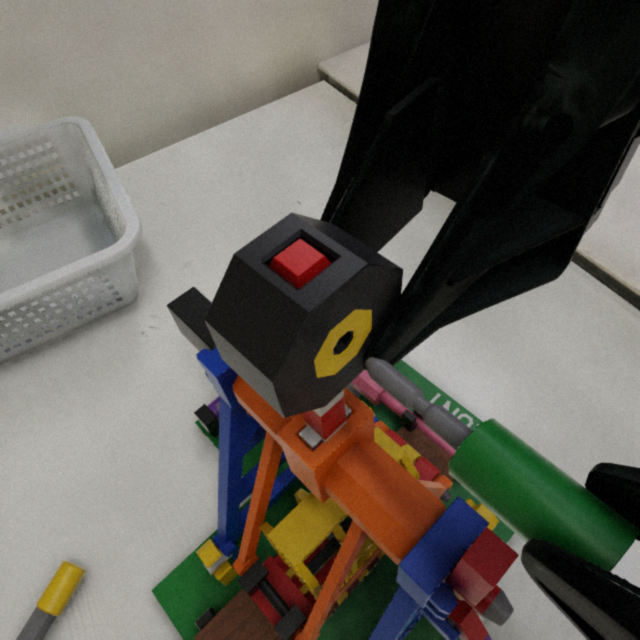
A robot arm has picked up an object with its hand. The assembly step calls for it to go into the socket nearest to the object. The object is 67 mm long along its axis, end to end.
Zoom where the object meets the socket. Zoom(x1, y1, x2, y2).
zoom(320, 300, 480, 460)
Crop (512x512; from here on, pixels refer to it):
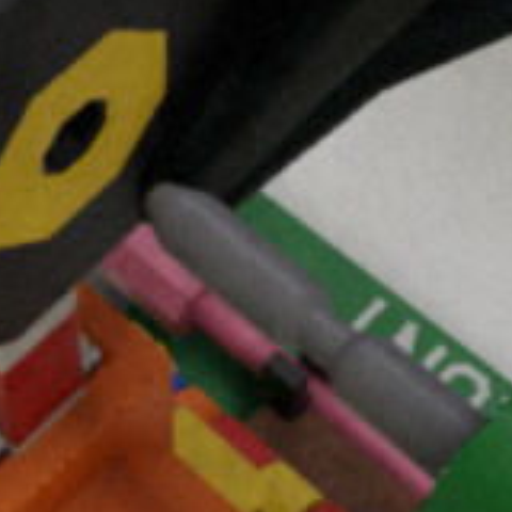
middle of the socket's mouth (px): (77, 139)
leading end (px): (154, 195)
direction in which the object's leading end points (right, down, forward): [-0.64, -0.53, 0.56]
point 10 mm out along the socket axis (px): (165, 207)
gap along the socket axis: 8.7 mm
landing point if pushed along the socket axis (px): (76, 135)
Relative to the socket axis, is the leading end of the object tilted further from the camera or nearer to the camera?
further
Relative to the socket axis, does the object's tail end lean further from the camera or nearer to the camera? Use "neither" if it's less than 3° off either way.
nearer
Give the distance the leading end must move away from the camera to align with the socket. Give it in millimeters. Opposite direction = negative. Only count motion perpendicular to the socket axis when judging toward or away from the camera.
0.5
